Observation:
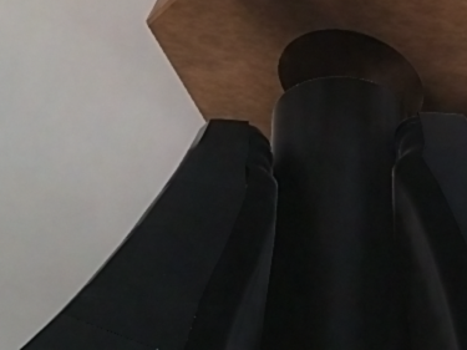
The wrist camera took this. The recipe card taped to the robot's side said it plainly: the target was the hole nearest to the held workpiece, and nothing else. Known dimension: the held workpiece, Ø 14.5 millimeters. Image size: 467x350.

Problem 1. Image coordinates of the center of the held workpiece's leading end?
[339, 114]
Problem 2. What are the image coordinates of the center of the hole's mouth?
[349, 84]
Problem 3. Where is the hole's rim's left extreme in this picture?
[278, 60]
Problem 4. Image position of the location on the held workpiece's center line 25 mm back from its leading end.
[336, 343]
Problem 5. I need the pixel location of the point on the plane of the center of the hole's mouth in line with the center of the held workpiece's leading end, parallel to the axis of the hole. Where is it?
[349, 83]
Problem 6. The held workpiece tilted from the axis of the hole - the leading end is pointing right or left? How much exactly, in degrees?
Left, 14 degrees
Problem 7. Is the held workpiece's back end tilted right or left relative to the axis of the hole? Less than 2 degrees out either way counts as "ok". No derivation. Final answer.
Right
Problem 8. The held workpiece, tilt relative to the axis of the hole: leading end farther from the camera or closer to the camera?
Closer
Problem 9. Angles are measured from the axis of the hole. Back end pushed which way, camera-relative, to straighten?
Toward the camera.
